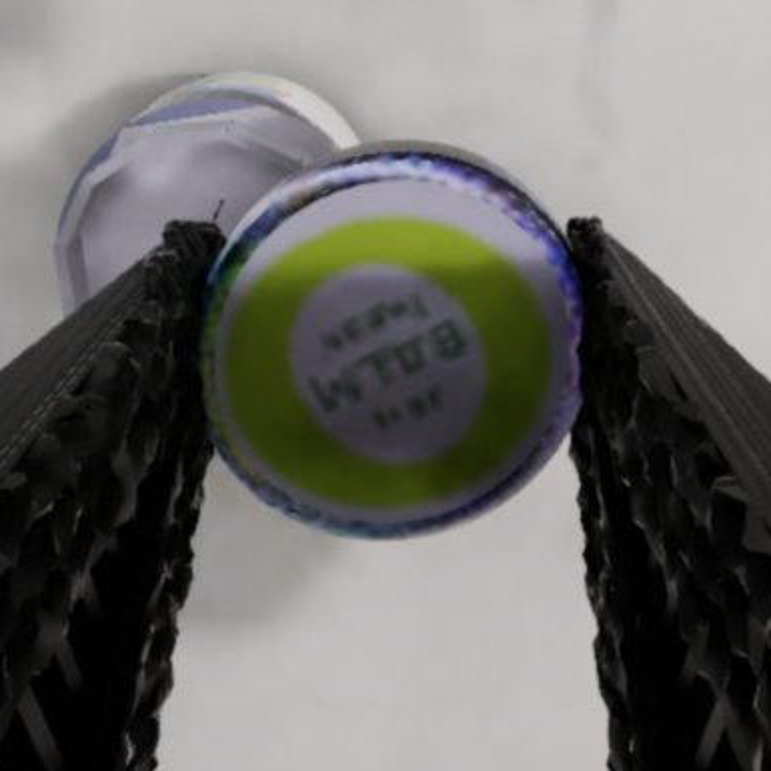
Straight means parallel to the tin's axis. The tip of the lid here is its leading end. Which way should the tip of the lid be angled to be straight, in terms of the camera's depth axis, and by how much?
Toward the camera, 4°
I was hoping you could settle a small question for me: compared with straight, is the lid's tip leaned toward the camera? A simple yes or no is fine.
No
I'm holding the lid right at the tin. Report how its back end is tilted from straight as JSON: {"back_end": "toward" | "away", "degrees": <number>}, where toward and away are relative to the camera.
{"back_end": "toward", "degrees": 4}
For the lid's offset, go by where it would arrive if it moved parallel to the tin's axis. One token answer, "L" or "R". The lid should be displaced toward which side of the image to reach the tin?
L
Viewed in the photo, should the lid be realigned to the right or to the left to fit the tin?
Left
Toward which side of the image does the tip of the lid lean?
Right
